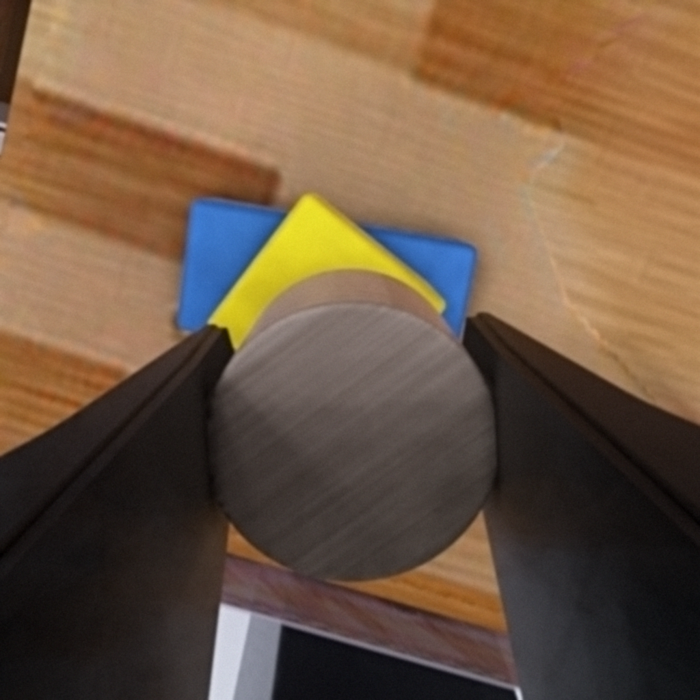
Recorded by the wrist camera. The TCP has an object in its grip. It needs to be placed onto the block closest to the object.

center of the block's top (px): [326, 315]
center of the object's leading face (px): [350, 376]
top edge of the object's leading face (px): [350, 267]
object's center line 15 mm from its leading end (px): [350, 408]
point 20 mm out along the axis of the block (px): [324, 337]
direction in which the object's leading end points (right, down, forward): [-0.01, -0.22, 0.97]
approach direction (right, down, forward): [-0.01, -0.21, 0.98]
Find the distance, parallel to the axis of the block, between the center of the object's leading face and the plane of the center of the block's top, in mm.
Can't tell exactly from nearly end-on: about 20 to 34 mm. A look from the side would help.
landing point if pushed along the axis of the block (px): [347, 333]
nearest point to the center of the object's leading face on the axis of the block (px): [322, 353]
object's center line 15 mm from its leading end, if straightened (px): [351, 406]
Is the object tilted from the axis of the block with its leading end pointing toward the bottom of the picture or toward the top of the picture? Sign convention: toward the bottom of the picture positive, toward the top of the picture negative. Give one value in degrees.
-1
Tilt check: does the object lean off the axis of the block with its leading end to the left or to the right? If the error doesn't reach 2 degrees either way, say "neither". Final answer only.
neither
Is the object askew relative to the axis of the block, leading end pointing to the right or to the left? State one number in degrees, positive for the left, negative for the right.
0
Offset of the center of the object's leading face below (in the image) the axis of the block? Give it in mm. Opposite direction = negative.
+3.3
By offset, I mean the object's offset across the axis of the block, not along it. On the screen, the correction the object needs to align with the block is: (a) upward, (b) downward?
(a) upward
